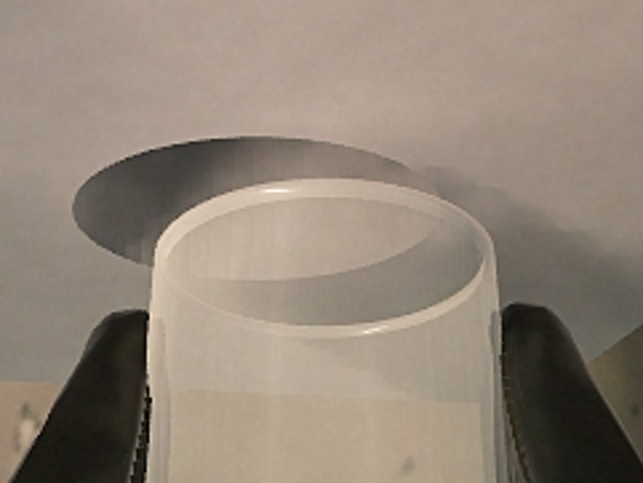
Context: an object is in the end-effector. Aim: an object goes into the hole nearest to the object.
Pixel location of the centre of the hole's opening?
[258, 216]

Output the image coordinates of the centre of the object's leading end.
[325, 260]

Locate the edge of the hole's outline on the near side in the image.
[254, 136]

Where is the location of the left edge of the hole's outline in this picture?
[73, 217]

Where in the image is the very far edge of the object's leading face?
[321, 329]

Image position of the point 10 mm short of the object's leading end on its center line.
[325, 395]

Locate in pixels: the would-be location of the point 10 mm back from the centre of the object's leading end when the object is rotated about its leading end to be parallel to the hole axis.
[326, 399]

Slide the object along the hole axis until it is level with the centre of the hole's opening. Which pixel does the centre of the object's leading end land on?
[324, 212]

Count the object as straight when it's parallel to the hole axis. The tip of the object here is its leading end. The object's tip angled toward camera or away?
away

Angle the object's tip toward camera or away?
toward
